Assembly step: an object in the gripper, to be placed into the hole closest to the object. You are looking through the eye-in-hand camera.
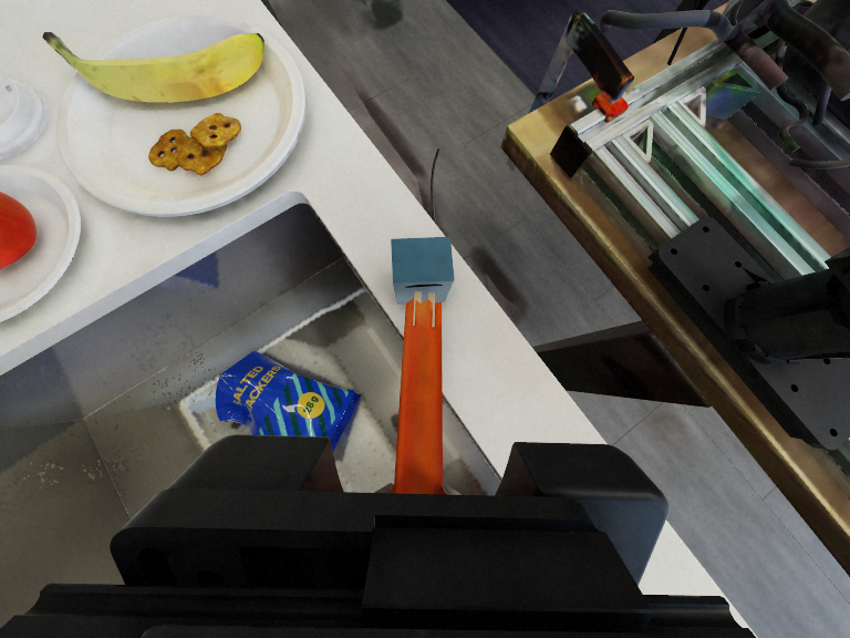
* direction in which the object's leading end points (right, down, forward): [0.03, -0.88, 0.47]
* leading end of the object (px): [424, 293]
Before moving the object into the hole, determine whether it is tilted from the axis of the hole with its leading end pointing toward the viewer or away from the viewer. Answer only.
away
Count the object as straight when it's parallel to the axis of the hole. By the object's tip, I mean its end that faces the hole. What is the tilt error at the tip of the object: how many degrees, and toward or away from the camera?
17° away from the camera
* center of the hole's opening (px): [423, 285]
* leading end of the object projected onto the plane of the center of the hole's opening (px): [424, 287]
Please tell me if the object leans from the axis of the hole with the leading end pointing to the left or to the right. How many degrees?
right, 5°
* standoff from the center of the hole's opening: 4.6 mm
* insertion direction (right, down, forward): [-0.07, -0.98, 0.20]
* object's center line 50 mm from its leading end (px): [422, 358]
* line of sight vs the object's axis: 57°
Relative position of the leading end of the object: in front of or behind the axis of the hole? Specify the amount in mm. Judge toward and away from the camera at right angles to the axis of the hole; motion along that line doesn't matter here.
Can't tell exactly from this view: somewhere between 3.0 mm in front and 8.0 mm behind. A closer look or another angle would help.
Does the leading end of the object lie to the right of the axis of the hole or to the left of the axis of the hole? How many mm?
right, 0.2 mm
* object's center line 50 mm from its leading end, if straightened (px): [429, 362]
